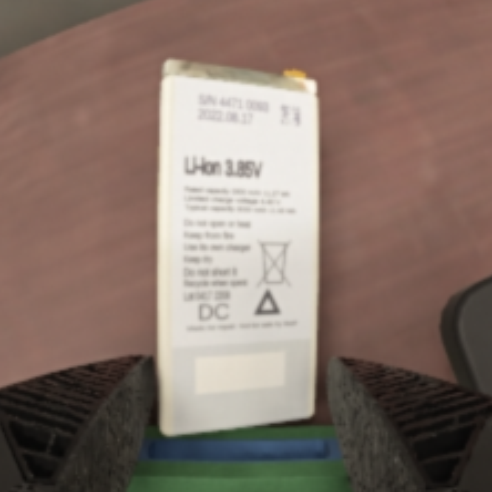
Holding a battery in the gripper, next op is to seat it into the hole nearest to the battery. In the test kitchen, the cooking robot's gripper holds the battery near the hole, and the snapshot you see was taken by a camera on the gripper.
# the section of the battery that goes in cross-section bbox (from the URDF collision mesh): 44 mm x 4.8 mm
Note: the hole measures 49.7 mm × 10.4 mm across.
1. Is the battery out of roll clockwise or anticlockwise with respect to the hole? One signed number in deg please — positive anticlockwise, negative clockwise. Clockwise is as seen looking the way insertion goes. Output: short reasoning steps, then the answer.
Across its leading end, its midline runs from (160, 435) to (311, 416)
Matched to the hole, that would run from (158, 424) to (322, 426)
So it's rolled about 24° anticlockwise
So: 24
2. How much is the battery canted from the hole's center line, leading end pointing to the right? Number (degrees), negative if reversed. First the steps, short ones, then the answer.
Leading end at (240, 426)
50 mm back along its center line: (242, 236)
If it were straight, that would be at (239, 238)
The difference has a component of 3.7 px to the right
At about 4.05 px/mm, that's 3.7 / 4.05 = 0.9 mm
Its tail end leans asin(0.9 / 50) = 1° that way, so its leading end points to the left
So: -1
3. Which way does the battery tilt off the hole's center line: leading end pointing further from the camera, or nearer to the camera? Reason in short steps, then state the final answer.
If it were straight, the battery would be seen about 62° from end-on
It's seen about 71° from end-on
Its tail end leans 71 - 62 = 9° further from the camera, so its leading end points nearer to the camera
So: Nearer
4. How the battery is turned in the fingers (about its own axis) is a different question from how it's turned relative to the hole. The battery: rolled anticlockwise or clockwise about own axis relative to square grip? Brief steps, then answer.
Across its leading end, its midline runs from (160, 435) to (311, 416)
Square in the fingers, that would run from (158, 424) to (322, 426)
So it's rolled about 23° anticlockwise
So: Anticlockwise
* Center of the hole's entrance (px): (238, 450)
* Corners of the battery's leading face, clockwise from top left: (158, 432), (307, 414), (315, 418), (163, 438)
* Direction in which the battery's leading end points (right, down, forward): [-0.01, 1.00, 0.04]
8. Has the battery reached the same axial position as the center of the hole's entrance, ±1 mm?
No
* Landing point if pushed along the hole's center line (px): (240, 451)
